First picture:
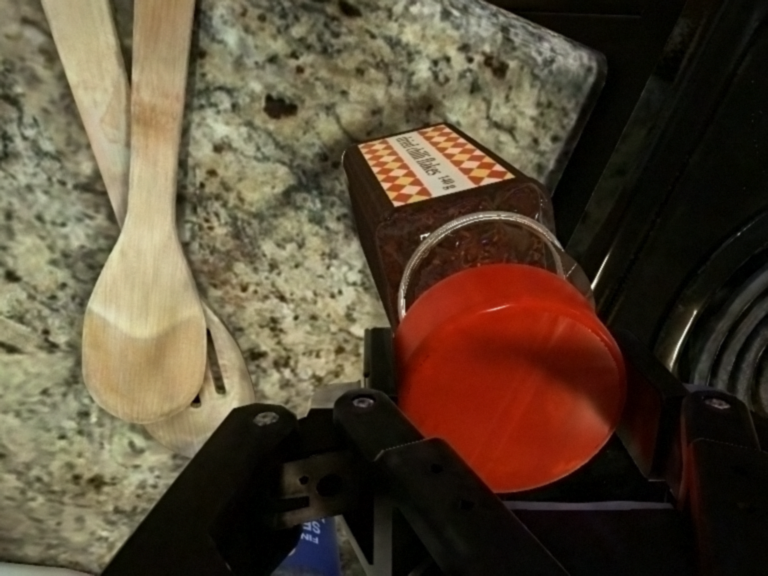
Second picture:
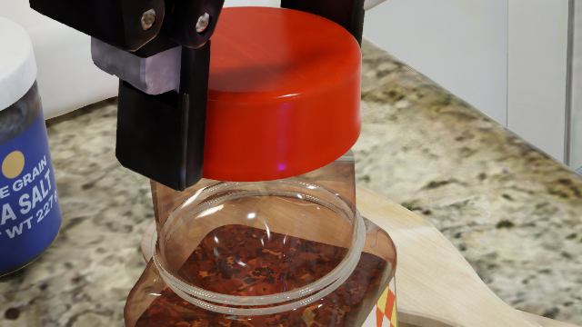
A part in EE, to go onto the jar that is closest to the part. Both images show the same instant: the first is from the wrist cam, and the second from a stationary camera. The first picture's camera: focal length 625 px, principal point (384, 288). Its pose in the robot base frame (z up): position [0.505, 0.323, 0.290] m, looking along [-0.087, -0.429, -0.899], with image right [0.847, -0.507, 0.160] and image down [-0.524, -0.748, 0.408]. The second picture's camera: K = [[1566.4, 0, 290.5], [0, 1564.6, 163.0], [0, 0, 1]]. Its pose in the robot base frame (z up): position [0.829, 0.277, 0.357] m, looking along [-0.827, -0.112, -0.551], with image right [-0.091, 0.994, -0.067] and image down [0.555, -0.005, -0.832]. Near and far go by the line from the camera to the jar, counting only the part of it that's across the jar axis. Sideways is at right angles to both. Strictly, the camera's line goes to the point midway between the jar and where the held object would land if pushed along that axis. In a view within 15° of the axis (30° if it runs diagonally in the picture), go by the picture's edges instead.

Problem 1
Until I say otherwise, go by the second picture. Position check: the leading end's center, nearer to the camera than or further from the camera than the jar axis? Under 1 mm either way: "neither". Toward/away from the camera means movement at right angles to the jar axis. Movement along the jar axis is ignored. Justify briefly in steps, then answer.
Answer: The second picture: leading end at (247, 128), jar at (251, 167)
The first picture: leading end at (494, 358), jar at (509, 328)
Let g be the gap along the axis, d the offset away from the second picture's camera, and s the offset to the right in the second picture
s ≈ -0.2 mm
In the second picture it looks 9.6 mm out along the axis: 0.83 g + 0.55 d = 9.6
In the first picture it looks -7.8 mm across the axis (right is positive): -1.0 d - 0.08 s = -7.8
Solving: g = 6.4 mm, d = 7.8 mm
=> further
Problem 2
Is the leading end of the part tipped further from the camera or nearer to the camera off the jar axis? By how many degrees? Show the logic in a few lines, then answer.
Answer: If it were straight, the part would be seen about 58° from end-on
It's seen about 64° from end-on
Its tail end leans 64 - 58 = 6° further from the camera, so its leading end points nearer to the camera
=> nearer, 6°
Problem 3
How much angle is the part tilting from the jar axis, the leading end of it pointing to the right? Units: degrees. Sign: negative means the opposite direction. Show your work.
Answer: Leading end at (247, 128)
20 mm back along its center line: (247, 54)
If it were straight, that would be at (240, 58)
The difference has a component of 6.8 px to the right
At about 4.17 px/mm, that's 6.8 / 4.17 = 1.6 mm
Its tail end leans asin(1.6 / 20) = 5° that way, so its leading end points to the left
=> -5
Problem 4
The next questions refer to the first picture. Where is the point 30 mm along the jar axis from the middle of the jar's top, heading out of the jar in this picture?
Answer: (553, 389)
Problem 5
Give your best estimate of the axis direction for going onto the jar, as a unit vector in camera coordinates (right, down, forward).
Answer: [-0.16, -0.41, 0.90]
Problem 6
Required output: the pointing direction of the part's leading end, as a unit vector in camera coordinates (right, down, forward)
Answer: [-0.03, -0.41, 0.91]
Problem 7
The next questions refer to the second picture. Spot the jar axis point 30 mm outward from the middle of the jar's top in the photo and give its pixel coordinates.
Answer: (241, 60)
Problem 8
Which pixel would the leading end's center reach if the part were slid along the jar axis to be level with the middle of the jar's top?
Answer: (249, 150)
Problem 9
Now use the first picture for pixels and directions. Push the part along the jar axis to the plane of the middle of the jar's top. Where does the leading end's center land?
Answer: (487, 347)
